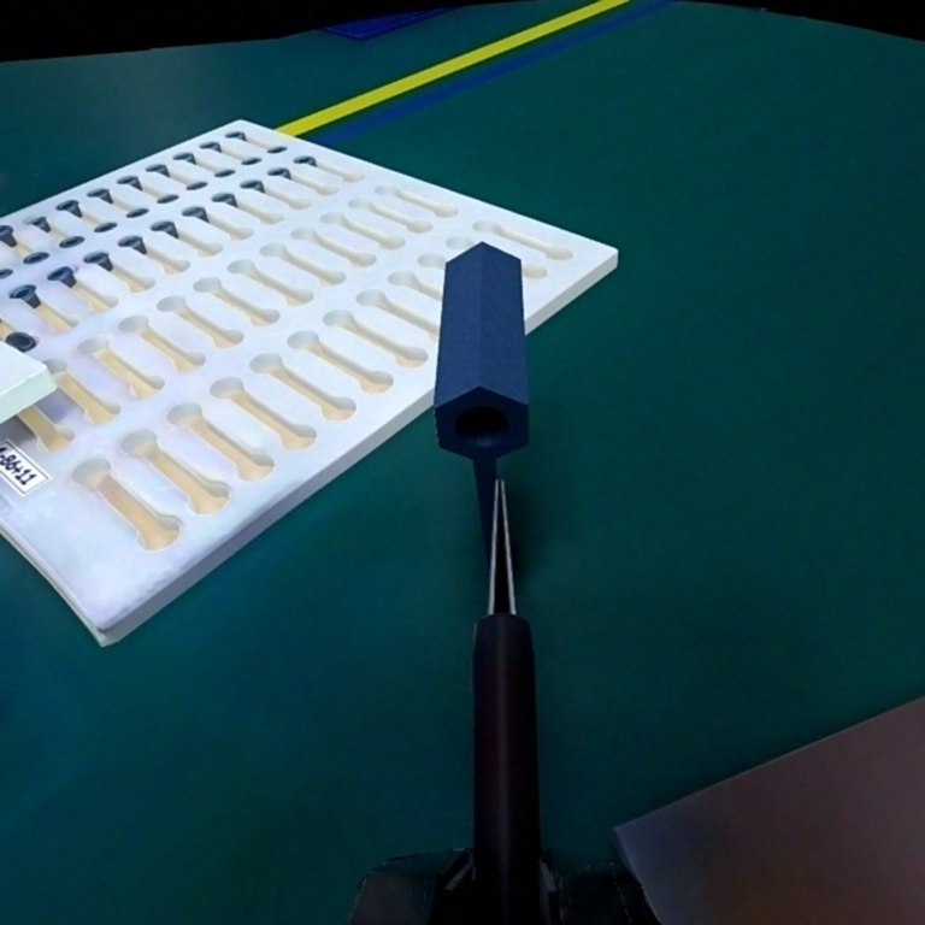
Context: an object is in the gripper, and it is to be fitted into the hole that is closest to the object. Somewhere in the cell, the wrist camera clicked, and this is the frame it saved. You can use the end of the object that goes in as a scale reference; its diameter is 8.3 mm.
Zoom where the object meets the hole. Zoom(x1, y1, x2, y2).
zoom(360, 370, 660, 670)
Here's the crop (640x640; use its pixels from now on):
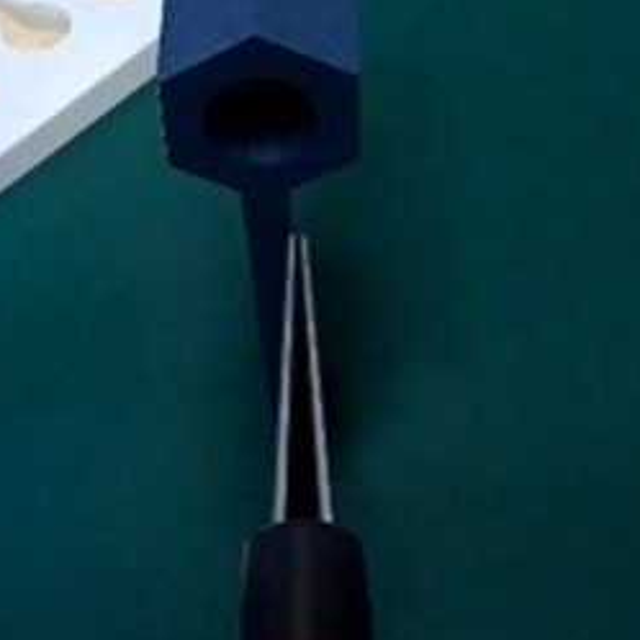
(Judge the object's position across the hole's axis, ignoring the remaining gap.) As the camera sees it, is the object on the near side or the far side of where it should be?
the near side
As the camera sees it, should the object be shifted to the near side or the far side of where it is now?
the far side
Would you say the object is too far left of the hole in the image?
No
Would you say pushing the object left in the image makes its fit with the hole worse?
No
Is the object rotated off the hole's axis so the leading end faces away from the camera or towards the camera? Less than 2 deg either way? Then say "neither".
Towards
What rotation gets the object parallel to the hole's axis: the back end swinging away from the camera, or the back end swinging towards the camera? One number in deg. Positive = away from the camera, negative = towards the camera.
-18.1
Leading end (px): [298, 236]
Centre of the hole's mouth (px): [260, 122]
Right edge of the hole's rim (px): [317, 122]
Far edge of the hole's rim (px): [260, 163]
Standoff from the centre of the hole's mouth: 13.2 mm
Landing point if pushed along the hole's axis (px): [297, 116]
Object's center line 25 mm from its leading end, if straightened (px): [301, 524]
